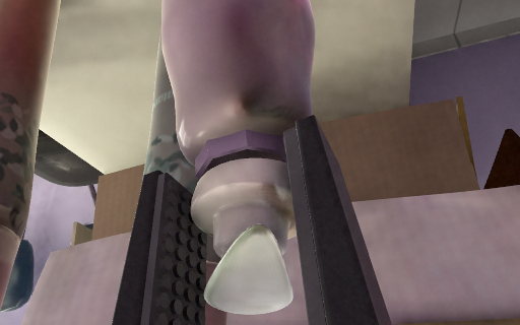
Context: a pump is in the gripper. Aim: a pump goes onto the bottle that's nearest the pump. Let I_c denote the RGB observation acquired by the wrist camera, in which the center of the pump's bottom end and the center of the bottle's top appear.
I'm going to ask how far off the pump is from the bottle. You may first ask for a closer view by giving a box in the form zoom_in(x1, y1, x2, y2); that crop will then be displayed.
zoom_in(160, 85, 400, 325)
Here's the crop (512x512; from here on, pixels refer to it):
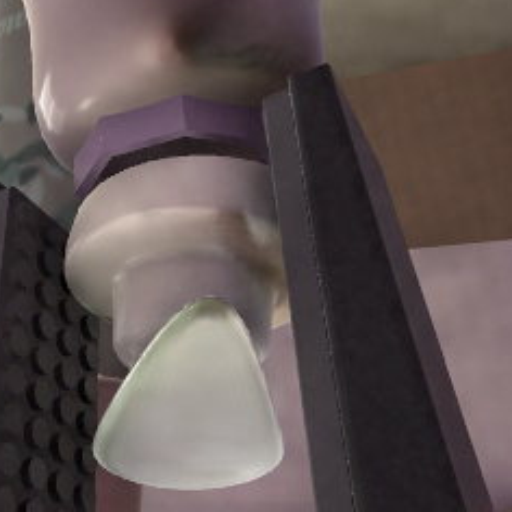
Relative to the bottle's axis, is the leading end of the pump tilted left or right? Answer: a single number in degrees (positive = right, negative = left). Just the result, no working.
5
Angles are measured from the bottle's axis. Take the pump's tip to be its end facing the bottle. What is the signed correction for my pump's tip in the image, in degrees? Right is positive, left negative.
-5°
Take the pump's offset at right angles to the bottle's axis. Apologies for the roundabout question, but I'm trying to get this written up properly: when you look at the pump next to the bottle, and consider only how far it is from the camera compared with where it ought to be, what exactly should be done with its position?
Move it closer to the camera
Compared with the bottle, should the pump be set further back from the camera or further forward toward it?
Further forward
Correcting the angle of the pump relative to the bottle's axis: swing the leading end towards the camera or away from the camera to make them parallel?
towards
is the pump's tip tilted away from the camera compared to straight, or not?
yes
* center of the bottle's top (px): [184, 187]
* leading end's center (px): [203, 229]
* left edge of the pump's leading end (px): [76, 231]
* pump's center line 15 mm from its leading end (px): [201, 340]
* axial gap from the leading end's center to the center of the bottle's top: 5 mm
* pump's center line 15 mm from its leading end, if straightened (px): [214, 348]
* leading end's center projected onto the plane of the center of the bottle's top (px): [199, 193]
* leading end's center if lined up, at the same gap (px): [187, 223]
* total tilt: 11°
